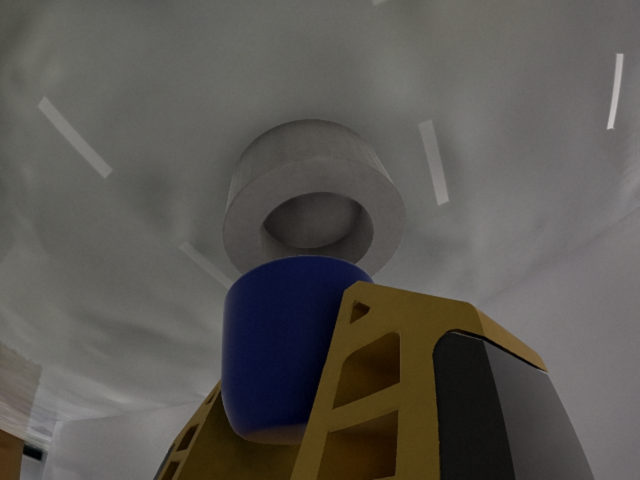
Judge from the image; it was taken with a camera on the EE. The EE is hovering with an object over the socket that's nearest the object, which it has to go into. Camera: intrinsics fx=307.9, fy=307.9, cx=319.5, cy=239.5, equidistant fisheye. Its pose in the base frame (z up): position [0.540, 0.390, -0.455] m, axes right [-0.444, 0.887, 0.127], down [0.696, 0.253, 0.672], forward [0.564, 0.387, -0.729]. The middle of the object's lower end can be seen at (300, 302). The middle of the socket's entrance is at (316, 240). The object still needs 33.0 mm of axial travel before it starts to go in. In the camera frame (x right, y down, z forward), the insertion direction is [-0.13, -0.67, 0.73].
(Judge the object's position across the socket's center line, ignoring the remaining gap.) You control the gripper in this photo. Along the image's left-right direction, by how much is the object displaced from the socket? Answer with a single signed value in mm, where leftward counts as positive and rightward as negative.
+8 mm
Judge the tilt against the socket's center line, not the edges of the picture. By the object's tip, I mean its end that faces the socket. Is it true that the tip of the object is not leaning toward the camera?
No
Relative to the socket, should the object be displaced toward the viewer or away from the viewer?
Away from the viewer
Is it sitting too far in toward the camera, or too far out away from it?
Too far in toward the camera
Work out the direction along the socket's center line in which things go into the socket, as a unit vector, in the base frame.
[0.00, 0.00, -1.00]
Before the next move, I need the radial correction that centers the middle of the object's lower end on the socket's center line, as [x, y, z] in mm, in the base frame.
[2.6, 11.0, 0.0]
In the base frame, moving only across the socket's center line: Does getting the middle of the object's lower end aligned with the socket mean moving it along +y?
yes
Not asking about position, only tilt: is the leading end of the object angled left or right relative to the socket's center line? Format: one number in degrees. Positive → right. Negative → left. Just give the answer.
-0.5
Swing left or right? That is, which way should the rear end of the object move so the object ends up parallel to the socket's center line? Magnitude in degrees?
left, 0.5°
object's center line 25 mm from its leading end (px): (311, 384)
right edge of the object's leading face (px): (373, 290)
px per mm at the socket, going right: 2.6
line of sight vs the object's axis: 56.7°
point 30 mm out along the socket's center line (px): (328, 305)
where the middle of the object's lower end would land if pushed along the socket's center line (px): (293, 228)
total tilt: 2.7°
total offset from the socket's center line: 11 mm
